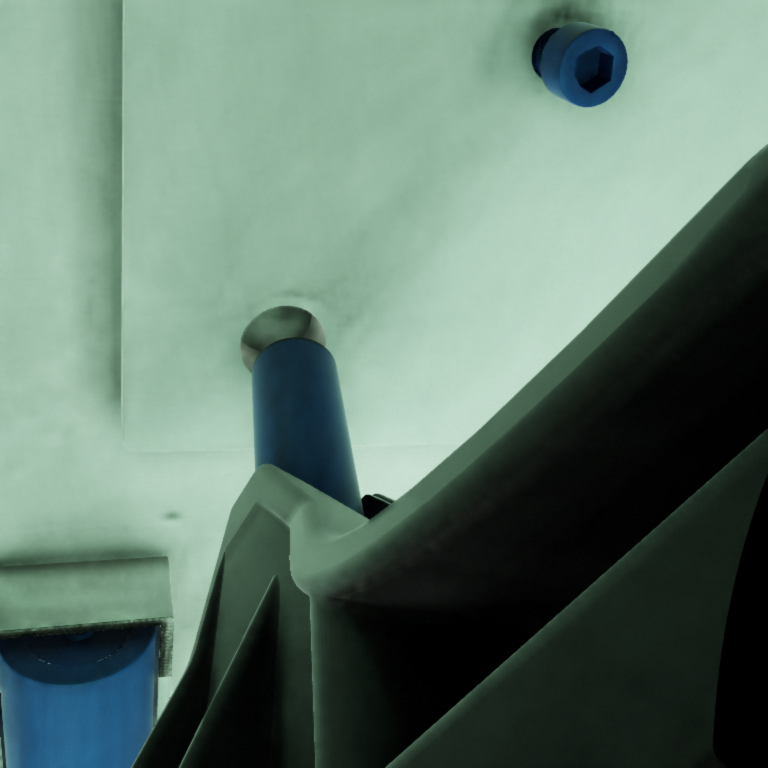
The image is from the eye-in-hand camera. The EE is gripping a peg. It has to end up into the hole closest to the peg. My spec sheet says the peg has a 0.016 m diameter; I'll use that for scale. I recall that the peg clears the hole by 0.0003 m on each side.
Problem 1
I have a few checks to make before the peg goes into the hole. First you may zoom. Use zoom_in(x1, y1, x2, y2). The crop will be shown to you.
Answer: zoom_in(120, 260, 440, 580)
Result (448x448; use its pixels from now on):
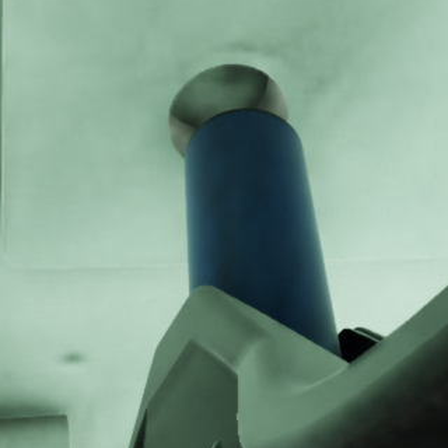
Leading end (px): (244, 157)
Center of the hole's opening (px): (229, 119)
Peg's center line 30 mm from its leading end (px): (260, 301)
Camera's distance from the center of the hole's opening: 17.2 cm
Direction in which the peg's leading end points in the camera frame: [-0.14, -0.56, 0.82]
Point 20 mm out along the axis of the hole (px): (256, 190)
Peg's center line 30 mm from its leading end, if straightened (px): (292, 282)
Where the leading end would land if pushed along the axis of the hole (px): (231, 124)
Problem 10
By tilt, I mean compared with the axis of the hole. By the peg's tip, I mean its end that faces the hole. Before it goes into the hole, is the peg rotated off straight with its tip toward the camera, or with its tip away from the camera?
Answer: It's rotated with its tip toward the camera.
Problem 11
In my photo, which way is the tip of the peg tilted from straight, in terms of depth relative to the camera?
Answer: Toward the camera
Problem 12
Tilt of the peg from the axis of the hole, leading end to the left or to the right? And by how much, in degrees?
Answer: Right, 8°
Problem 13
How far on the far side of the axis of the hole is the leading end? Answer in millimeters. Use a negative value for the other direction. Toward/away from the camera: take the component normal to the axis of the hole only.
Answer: +0.8
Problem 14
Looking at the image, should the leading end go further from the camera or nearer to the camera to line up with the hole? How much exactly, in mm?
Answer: Nearer, 0.8 mm
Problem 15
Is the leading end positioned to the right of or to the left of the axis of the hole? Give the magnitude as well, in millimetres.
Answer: Right, 0.1 mm
